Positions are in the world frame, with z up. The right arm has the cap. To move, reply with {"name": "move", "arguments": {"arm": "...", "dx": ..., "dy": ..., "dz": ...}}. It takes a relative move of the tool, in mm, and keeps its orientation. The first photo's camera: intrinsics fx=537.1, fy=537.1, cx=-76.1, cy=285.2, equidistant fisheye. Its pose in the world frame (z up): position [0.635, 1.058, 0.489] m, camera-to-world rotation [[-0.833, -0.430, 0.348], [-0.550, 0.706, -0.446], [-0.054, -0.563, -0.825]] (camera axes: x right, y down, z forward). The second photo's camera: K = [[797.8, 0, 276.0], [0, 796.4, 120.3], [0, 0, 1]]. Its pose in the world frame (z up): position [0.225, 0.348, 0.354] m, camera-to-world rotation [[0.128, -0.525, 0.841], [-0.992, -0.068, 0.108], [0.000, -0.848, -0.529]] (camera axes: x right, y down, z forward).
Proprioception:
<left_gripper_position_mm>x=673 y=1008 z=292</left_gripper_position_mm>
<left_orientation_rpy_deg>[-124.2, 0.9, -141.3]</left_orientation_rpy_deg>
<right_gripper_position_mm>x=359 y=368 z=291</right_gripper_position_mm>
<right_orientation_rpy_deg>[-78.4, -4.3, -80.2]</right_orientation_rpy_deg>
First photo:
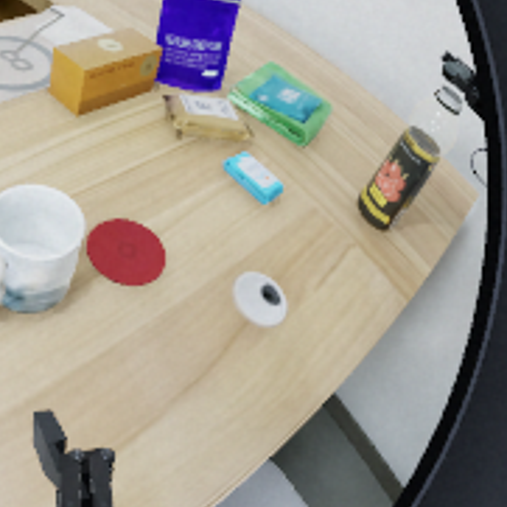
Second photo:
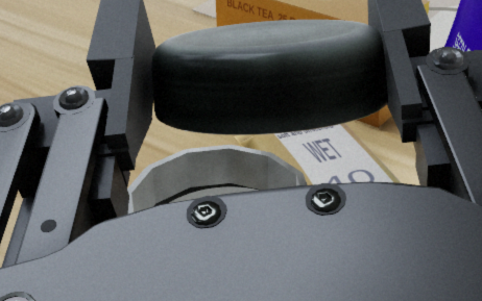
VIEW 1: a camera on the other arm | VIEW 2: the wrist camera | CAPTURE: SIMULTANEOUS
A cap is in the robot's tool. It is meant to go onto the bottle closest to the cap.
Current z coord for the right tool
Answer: 291 mm
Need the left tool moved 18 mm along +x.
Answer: {"name": "move", "arguments": {"arm": "left", "dx": 18, "dy": 0, "dz": 0}}
